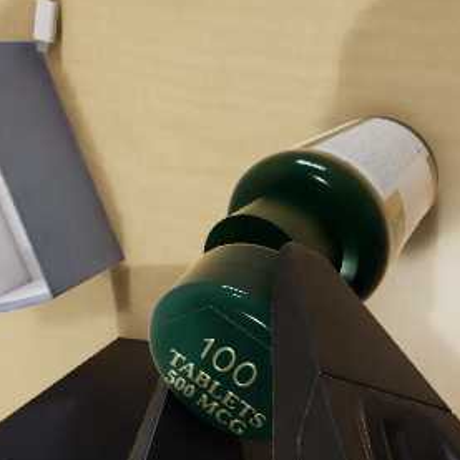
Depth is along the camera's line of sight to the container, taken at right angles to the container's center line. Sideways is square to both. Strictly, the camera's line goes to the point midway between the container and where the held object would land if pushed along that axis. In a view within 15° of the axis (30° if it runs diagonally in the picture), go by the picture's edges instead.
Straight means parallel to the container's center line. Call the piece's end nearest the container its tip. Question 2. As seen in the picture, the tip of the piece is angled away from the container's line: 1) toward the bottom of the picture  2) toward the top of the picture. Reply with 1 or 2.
2
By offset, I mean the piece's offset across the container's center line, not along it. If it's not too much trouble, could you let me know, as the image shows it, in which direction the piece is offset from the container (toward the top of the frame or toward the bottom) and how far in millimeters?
Toward the bottom of the frame, 8.0 mm
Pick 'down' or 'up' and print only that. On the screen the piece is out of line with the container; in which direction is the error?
down
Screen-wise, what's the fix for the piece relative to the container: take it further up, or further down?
Take it further up on the screen.
